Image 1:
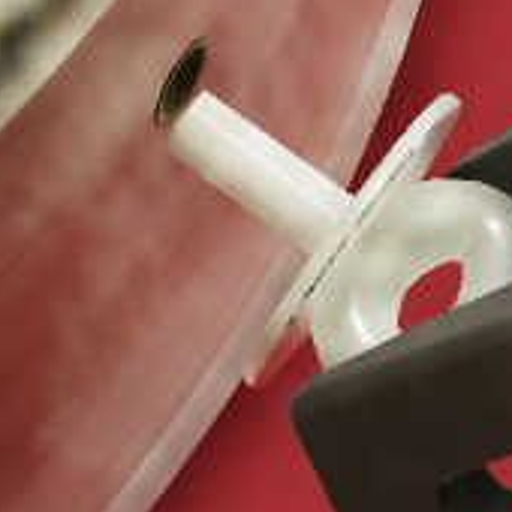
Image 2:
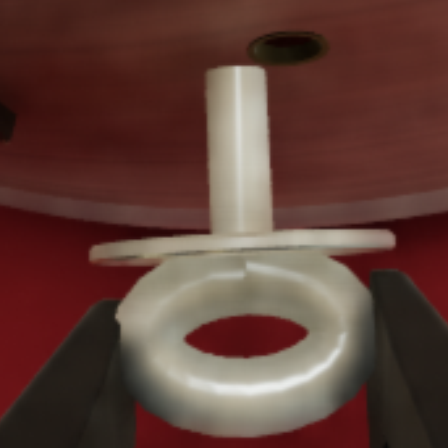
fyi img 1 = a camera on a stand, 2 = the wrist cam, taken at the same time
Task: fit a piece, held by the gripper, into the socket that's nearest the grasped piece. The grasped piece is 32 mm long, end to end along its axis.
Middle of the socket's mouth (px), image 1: (184, 84)
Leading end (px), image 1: (184, 120)
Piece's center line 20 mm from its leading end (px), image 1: (394, 271)
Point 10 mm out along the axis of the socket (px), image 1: (294, 142)
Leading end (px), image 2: (235, 71)
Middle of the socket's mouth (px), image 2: (288, 51)
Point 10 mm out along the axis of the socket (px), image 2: (295, 151)
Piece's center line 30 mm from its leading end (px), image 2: (250, 416)
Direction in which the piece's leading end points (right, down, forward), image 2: [-0.05, -0.96, 0.27]
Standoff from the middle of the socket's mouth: 2.7 mm
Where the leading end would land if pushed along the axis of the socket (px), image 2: (233, 44)
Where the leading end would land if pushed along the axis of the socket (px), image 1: (154, 104)
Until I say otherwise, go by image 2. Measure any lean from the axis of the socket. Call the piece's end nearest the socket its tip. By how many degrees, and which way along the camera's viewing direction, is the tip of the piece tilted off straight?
12° toward the camera
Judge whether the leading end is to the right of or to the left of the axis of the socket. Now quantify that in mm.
Left, 5.1 mm
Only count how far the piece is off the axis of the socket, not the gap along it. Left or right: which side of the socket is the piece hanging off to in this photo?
left
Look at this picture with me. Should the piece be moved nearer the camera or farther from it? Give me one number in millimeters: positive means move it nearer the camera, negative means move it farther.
-2.5 mm
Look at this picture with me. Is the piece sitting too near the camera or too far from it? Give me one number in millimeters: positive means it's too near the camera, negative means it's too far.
+2.5 mm
